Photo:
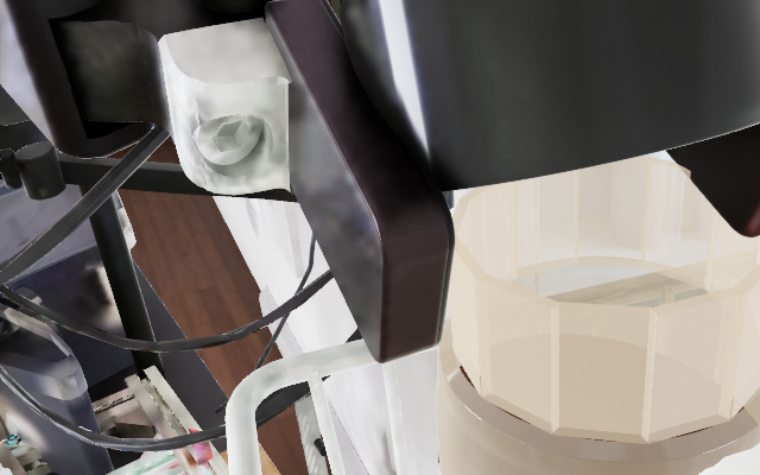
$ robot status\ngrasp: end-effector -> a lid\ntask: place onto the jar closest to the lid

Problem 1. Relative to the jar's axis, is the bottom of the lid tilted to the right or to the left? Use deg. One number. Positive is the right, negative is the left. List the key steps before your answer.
Bottom at (577, 144)
10 mm back along its center line: (559, 52)
If it were straight, that would be at (578, 55)
The difference has a component of 19.7 px to the left
At about 9.81 px/mm, that's 19.7 / 9.81 = 2.0 mm
Its top leans asin(2.0 / 10) = 12° that way, so its bottom points to the right
Answer: 12

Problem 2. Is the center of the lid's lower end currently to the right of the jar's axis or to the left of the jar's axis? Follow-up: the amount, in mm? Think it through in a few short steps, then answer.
Bottom at (577, 144), jar at (607, 220)
Gap along the axis ≈ 10.9 mm
Pushed straight on, it lands at (576, 232)
Its miss has a component of 30.8 px to the left
Scale that way ≈ 8.92 px/mm
Offset = 30.8 / 8.92 = 3.5 mm
Answer: Left, 3.5 mm

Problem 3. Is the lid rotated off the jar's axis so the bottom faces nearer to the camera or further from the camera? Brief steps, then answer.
If it were straight, the lid would be seen about 66° from end-on
It's seen about 84° from end-on
Its top leans 84 - 66 = 18° further from the camera, so its bottom points nearer to the camera
Answer: Nearer

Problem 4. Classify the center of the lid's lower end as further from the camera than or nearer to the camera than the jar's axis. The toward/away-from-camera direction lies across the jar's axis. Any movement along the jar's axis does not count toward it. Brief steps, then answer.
Bottom at (577, 144), jar at (607, 220)
Gap along the axis ≈ 10.9 mm
Pushed straight on, it lands at (576, 232)
Its miss has a component of 12.5 px nearer to the camera
Scale that way ≈ 4.28 px/mm
Offset = 12.5 / 4.28 = 2.9 mm
Answer: Nearer

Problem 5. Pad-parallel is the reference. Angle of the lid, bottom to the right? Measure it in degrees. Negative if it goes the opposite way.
-1
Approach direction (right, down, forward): [0.11, 0.86, 0.50]
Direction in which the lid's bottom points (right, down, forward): [0.23, 0.96, 0.15]
